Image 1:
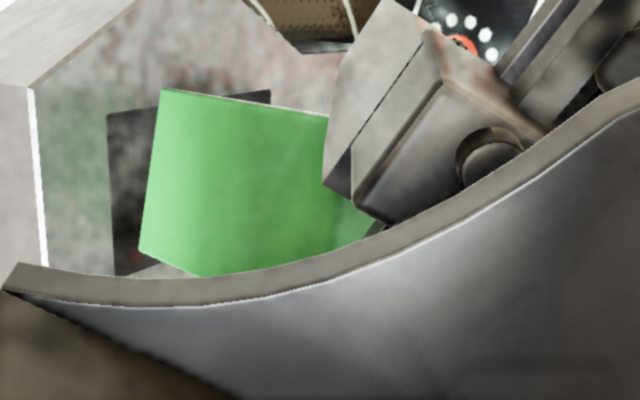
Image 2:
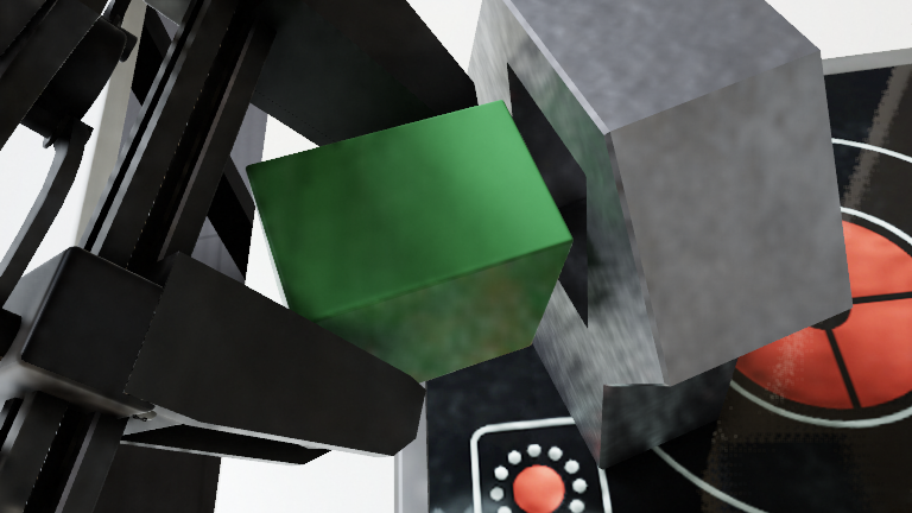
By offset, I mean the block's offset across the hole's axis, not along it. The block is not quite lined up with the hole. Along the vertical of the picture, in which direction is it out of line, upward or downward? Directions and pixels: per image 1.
Upward
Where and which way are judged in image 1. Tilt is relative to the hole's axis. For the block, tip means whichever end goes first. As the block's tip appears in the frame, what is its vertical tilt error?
Tip tilted up
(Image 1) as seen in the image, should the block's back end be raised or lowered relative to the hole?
it should be raised.
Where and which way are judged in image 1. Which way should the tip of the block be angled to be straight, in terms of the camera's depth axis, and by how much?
Toward the camera, 8°
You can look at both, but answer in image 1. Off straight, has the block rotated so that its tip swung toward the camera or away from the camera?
Away from the camera
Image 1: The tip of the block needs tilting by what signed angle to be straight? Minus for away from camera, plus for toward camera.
+8°
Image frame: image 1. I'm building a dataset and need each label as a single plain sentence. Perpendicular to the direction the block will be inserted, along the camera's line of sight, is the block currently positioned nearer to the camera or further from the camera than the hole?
It is positioned further from the camera.
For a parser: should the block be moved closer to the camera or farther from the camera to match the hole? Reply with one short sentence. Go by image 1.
It should be moved closer to the camera.
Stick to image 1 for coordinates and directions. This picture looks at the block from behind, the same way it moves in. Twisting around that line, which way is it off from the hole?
Clockwise.
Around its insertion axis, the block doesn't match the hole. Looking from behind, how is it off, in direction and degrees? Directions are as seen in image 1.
Clockwise by 12°
